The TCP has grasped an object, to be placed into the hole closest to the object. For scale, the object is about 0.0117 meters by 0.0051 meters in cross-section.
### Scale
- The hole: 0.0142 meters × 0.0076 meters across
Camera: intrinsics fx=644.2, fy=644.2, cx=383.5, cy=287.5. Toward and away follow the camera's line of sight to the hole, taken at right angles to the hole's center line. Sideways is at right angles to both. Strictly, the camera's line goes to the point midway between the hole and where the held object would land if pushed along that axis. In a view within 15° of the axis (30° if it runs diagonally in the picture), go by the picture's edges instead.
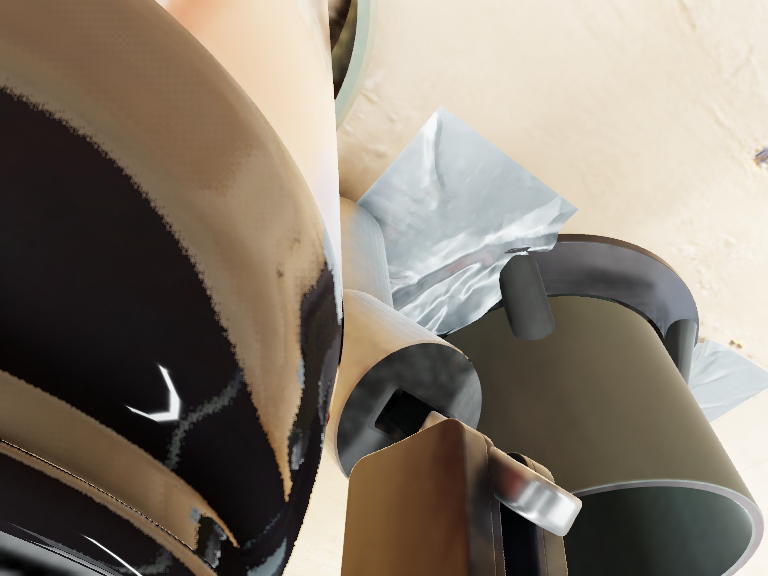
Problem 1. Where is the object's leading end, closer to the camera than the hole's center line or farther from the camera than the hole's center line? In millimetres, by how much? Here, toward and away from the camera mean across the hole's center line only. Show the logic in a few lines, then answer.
Leading end at (439, 432), hole at (413, 421)
Gap along the axis ≈ 10.5 mm
Pushed straight in, it lands at (405, 404)
Its miss has a component of 17.8 px closer to the camera
Scale that way ≈ 4.51 px/mm
Offset = 17.8 / 4.51 = 3.9 mm
Final answer: 3.9 mm closer
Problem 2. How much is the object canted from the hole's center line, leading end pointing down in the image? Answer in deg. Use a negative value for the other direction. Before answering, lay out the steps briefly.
Leading end at (439, 432)
20 mm back along its center line: (528, 492)
If it were straight, that would be at (524, 505)
The difference has a component of 12.4 px up in the image
At about 7.88 px/mm, that's 12.4 / 7.88 = 1.6 mm
Its back end leans asin(1.6 / 20) = 5° that way, so its leading end points down in the image
Final answer: 5
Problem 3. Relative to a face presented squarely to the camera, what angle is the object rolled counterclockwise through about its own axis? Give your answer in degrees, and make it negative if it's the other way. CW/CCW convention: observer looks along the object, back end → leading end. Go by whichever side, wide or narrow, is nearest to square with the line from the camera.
3
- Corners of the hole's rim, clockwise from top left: (397, 386), (451, 417), (428, 454), (372, 425)
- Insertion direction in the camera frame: [-0.47, -0.27, 0.84]
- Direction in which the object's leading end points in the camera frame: [-0.50, -0.19, 0.85]
